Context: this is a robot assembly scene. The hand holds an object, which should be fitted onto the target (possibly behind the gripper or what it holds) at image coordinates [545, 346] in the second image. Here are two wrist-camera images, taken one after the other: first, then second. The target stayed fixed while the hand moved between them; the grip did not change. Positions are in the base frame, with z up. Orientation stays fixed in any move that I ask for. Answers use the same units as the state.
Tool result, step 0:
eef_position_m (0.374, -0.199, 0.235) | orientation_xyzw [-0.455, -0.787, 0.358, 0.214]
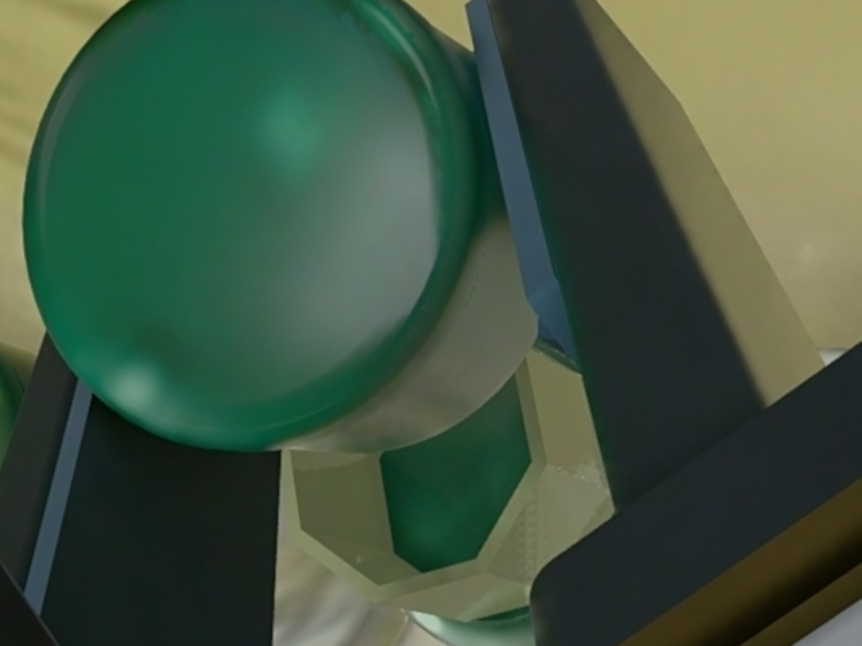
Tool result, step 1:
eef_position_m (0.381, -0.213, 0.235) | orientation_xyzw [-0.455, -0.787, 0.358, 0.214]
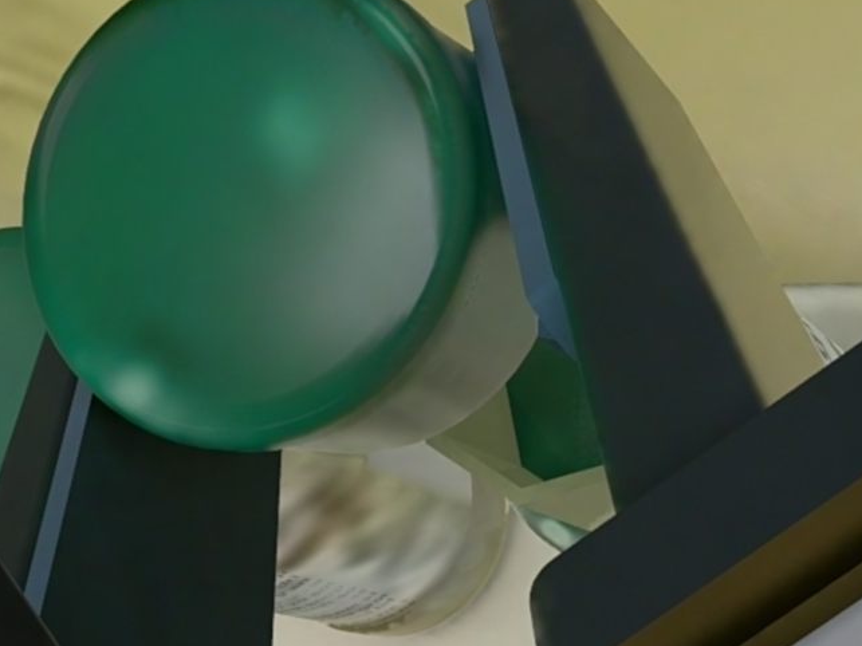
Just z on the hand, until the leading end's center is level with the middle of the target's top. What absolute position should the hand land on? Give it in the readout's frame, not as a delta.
(0.381, -0.213, 0.206)
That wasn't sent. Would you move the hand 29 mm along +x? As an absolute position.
(0.410, -0.213, 0.235)
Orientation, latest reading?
[-0.455, -0.787, 0.358, 0.214]
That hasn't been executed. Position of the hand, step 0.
(0.374, -0.199, 0.235)
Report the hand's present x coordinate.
0.381
